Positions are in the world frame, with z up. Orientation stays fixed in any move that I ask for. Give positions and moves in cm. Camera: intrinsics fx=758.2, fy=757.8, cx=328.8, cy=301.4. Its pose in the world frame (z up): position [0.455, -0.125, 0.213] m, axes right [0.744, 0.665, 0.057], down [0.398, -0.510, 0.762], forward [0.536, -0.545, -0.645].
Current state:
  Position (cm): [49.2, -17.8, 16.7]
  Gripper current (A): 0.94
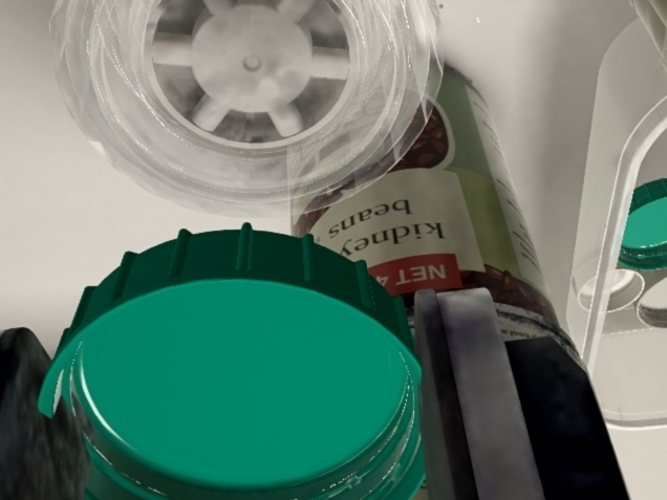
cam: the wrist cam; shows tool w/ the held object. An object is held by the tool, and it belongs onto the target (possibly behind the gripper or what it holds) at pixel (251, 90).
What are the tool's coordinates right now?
[49.2, -17.8, 16.7]
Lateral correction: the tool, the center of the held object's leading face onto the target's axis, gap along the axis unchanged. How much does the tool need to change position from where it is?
[-1.0, 1.4, 0.0]
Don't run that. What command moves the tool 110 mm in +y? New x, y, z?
[49.2, -6.8, 16.7]
